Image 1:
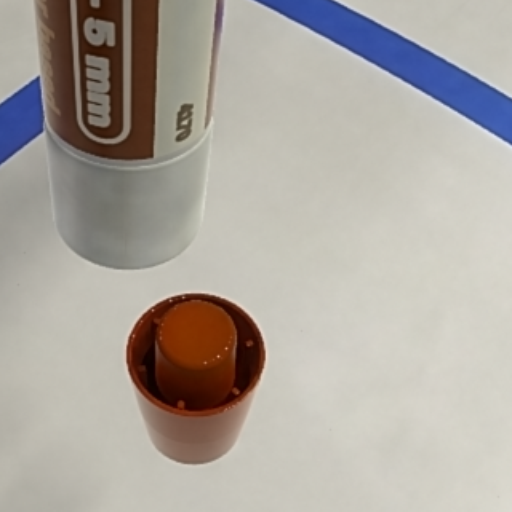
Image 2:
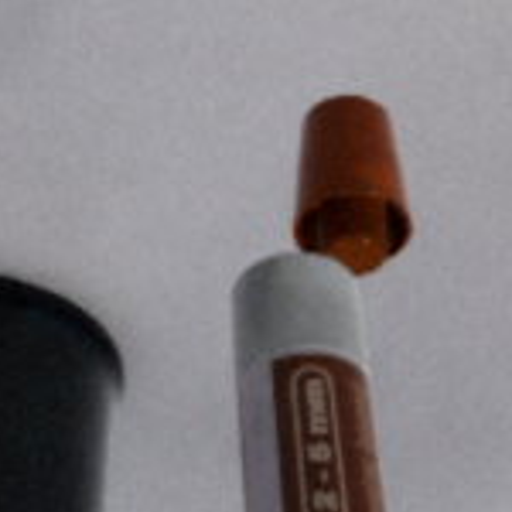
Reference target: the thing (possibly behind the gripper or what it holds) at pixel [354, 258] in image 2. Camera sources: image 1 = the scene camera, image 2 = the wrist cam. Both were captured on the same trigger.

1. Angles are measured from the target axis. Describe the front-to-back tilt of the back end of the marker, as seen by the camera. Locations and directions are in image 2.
Leaning toward the camera
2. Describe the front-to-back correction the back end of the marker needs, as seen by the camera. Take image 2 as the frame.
Leaning away from the camera
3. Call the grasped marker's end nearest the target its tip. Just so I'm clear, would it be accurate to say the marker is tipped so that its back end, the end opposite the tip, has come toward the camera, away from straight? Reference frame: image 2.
Yes
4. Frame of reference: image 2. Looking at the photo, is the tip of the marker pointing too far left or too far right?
It's pointing too far left.
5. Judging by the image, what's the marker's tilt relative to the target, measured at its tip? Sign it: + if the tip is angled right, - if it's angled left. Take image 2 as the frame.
-3°
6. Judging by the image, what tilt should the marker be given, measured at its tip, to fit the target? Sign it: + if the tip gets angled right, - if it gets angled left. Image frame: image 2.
3°
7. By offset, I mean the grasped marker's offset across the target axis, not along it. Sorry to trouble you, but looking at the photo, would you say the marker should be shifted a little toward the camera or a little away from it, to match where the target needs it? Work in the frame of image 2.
away
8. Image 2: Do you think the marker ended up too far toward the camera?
Yes
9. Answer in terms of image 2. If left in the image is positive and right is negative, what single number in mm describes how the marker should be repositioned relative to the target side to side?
-8.7 mm
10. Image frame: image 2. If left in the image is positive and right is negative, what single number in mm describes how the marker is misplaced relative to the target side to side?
+8.7 mm
